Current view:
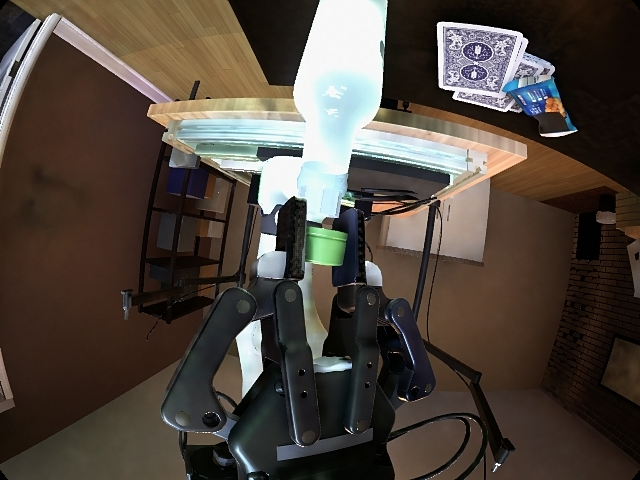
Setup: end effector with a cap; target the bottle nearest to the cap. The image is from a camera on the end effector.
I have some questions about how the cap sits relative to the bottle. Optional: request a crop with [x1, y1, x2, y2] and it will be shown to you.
[260, 180, 370, 290]
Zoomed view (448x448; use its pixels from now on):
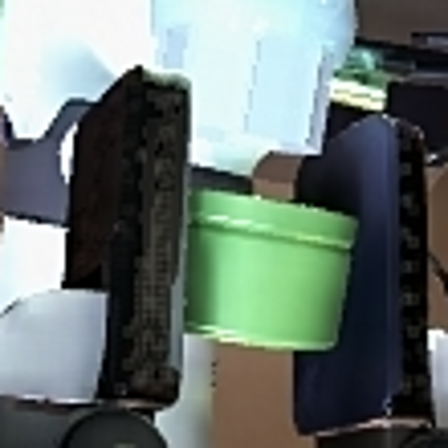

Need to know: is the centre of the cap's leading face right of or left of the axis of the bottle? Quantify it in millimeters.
2.9 mm right

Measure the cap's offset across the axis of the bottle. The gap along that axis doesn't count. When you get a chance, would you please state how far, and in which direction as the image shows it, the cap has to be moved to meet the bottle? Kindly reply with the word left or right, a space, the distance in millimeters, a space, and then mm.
left 2.9 mm

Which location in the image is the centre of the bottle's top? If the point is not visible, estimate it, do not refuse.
[231, 138]

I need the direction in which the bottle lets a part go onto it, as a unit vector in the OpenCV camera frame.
[0.16, -0.99, -0.01]

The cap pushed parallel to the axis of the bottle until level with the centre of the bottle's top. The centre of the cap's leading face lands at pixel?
[255, 139]

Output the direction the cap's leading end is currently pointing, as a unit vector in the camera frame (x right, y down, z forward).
[0.16, -0.99, 0.00]

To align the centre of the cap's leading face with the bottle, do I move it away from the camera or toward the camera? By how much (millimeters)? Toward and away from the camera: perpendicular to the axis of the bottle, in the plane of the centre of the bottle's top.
Can't tell exactly from this view: somewhere between 6.0 mm toward and 19.0 mm away. I'd look again from closer, or from another side.

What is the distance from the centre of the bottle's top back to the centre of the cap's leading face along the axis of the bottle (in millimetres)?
7.4

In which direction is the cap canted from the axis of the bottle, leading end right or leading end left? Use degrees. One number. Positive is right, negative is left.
0

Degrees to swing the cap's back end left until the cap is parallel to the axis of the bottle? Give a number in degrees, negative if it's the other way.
0

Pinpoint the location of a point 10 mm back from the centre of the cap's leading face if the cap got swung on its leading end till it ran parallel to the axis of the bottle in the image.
[231, 282]

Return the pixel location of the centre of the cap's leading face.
[245, 200]

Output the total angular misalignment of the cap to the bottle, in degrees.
1
